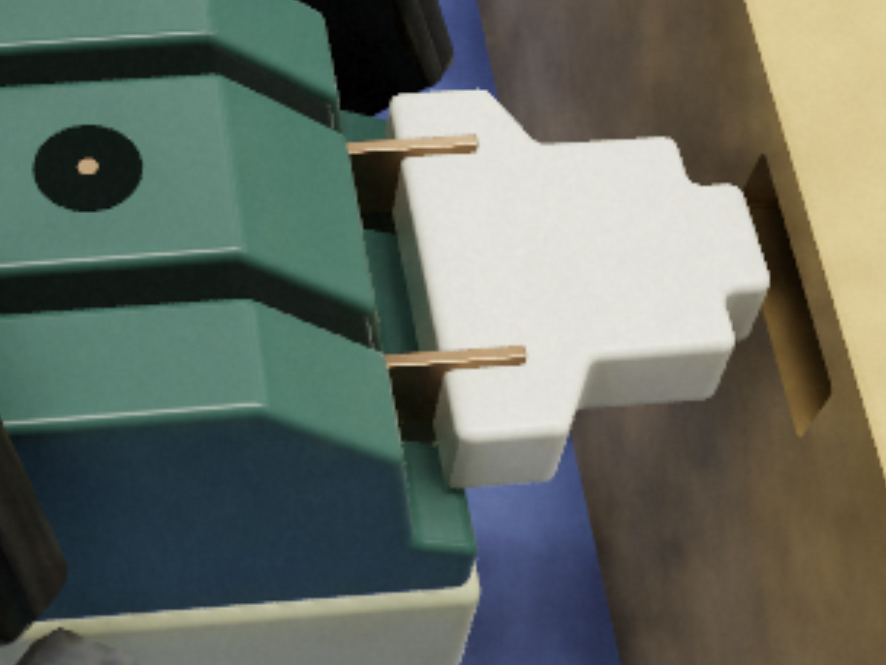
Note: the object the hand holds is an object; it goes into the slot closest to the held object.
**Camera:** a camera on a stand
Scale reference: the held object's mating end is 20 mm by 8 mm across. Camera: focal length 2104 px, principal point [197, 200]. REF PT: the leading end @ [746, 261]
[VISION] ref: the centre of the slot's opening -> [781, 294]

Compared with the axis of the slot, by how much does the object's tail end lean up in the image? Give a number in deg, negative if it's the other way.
1
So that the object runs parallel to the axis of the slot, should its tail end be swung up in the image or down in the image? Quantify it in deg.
1° down
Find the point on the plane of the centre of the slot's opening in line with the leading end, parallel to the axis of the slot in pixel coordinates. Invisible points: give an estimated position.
[786, 258]
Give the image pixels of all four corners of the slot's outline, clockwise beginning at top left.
[763, 149], [833, 391], [798, 440], [734, 206]
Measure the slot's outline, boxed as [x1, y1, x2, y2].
[734, 149, 833, 440]
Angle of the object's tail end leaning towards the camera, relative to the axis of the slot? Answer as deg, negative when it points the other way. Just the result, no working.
0
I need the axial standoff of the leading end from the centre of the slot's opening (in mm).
3.2
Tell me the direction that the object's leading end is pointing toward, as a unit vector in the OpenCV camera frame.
[0.99, -0.06, 0.08]
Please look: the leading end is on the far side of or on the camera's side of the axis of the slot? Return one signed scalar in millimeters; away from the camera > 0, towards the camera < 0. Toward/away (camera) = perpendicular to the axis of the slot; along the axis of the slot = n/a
-1.9
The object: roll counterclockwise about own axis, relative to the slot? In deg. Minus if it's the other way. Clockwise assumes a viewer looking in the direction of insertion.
7
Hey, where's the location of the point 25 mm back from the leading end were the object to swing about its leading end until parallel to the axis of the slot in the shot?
[429, 288]
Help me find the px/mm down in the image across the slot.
12.8
